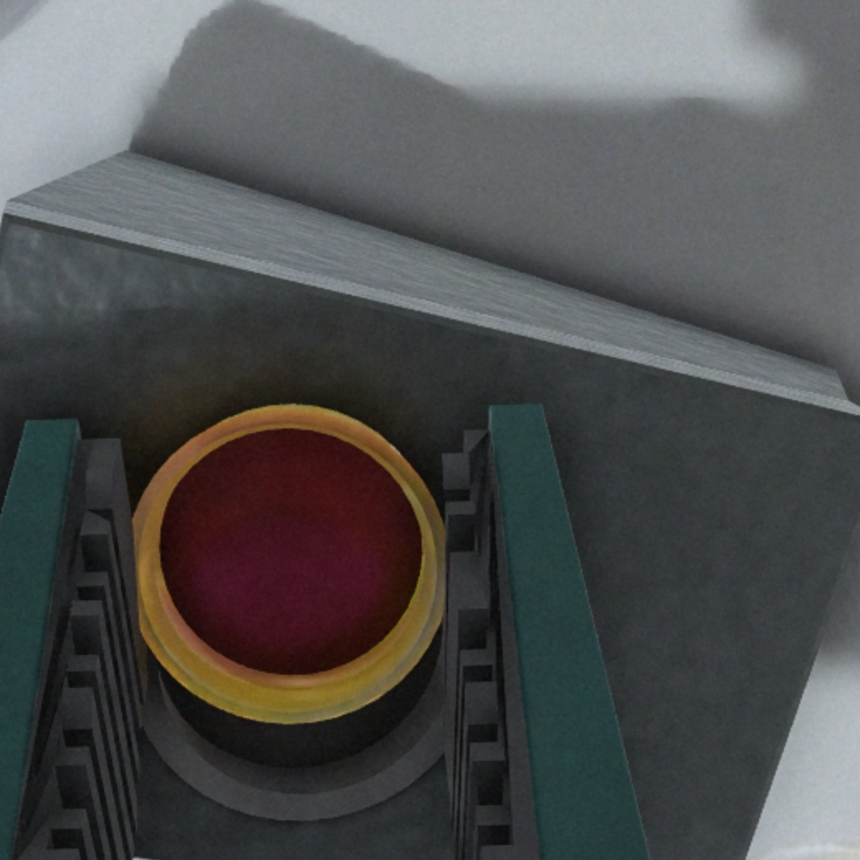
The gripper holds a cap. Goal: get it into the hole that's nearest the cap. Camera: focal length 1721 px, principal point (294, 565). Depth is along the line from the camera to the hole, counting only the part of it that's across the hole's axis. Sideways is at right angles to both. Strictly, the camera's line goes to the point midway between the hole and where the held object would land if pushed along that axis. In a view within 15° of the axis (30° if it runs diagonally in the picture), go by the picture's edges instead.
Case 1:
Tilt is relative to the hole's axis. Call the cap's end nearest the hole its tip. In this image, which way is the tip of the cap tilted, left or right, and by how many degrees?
Right, 8 degrees

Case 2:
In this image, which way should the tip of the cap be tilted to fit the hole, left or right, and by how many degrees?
Left, 8 degrees

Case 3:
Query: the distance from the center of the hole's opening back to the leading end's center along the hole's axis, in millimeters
4.0

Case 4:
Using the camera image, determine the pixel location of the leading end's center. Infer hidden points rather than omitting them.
(292, 541)

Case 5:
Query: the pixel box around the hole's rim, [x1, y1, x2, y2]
[158, 511, 455, 794]

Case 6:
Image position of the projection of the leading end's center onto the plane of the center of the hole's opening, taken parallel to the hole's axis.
(286, 529)

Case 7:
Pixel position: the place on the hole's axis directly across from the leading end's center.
(315, 671)

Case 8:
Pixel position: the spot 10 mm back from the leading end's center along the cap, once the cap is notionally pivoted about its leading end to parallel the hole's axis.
(307, 575)

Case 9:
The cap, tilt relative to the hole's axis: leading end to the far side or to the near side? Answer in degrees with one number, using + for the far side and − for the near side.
6

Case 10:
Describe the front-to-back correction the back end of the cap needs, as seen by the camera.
Leaning away from the camera

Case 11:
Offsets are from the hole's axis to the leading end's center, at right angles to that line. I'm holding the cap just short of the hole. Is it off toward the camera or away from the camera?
It's off toward the camera.

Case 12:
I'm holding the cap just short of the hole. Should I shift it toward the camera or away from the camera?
I should shift it away from the camera.
